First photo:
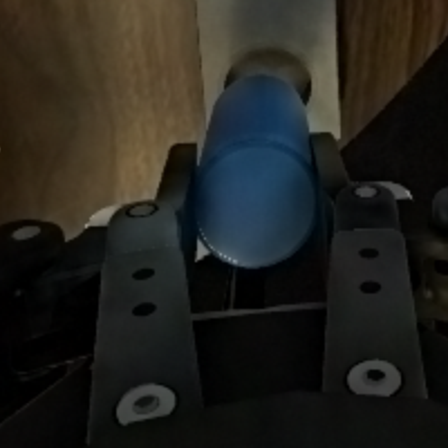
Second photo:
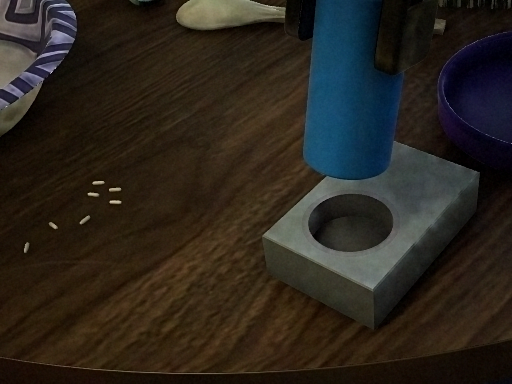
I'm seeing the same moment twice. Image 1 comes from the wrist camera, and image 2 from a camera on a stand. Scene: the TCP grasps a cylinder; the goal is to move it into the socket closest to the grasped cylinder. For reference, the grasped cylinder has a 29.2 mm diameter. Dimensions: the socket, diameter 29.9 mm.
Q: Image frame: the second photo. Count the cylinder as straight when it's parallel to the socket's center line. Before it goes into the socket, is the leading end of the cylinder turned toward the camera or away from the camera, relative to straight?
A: toward
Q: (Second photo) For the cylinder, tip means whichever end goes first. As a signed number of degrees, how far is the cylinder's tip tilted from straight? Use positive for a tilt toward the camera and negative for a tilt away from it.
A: +9°
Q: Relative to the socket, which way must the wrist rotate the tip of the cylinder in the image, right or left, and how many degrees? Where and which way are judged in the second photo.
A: Right, 9 degrees
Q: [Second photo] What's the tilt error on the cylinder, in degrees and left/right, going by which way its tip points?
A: 9° left
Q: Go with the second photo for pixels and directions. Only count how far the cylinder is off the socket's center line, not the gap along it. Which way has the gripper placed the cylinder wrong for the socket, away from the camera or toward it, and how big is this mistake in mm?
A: Away from the camera, 3.5 mm.
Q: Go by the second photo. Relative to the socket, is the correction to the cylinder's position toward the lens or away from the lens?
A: Toward the lens
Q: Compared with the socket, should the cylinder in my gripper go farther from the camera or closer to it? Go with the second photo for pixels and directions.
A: It should go closer to the camera.
